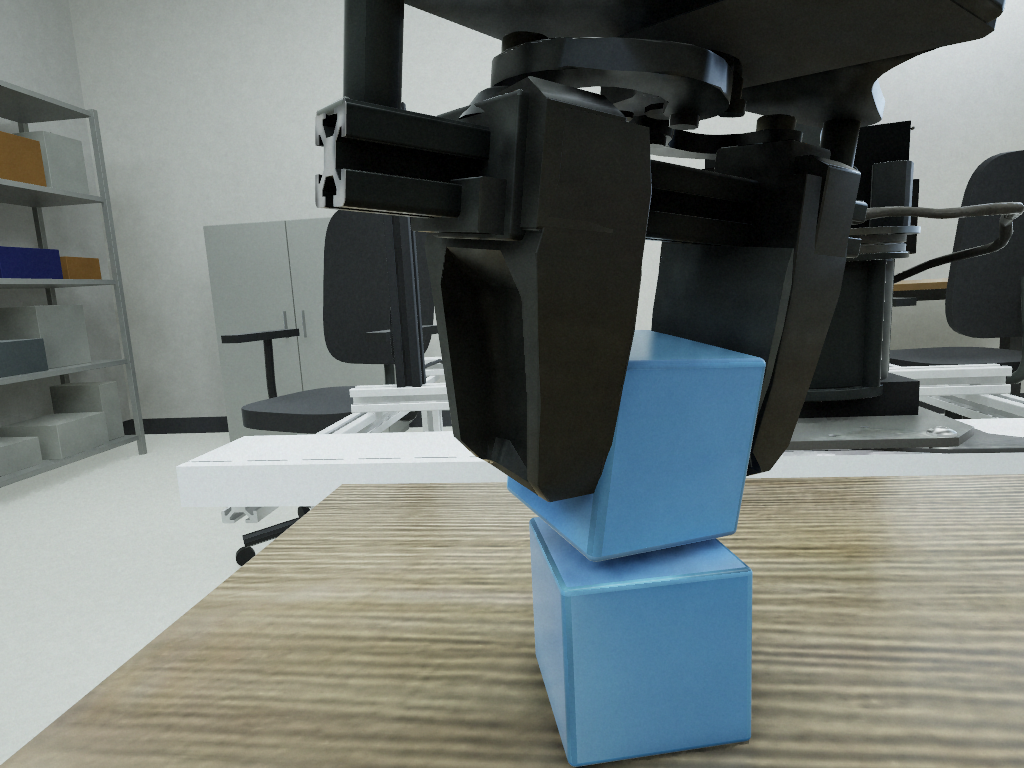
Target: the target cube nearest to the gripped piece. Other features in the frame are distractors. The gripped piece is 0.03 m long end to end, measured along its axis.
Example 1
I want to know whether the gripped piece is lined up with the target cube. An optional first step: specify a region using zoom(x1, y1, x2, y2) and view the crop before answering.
zoom(420, 340, 830, 750)
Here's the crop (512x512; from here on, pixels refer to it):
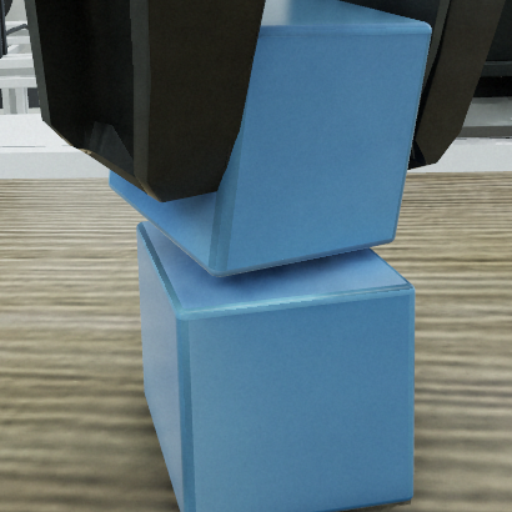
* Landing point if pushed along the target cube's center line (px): (244, 243)

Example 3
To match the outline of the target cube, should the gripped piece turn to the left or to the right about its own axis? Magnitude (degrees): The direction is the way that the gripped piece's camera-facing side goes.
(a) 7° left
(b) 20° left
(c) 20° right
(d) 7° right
b

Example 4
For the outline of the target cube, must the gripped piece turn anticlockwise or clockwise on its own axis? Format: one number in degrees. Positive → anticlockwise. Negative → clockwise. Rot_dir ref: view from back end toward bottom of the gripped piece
-20
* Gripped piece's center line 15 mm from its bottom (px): (257, 111)

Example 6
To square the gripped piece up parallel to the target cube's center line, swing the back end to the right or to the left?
Left

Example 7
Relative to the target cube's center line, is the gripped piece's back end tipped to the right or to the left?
Right
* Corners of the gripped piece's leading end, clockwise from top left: (104, 187), (264, 166), (398, 245), (215, 283)
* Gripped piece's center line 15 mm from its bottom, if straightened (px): (241, 109)
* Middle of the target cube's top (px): (260, 249)

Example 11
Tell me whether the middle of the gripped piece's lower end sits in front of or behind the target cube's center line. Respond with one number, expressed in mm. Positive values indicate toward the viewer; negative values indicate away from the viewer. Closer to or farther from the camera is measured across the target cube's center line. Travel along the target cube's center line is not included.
-2.0

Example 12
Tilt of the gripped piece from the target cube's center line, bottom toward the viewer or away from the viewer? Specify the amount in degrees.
3° away

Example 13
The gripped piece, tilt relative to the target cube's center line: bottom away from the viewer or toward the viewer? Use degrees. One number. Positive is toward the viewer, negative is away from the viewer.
-3
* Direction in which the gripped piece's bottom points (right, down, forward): [-0.08, 0.97, 0.23]
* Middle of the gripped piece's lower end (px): (244, 214)
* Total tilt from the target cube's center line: 9°
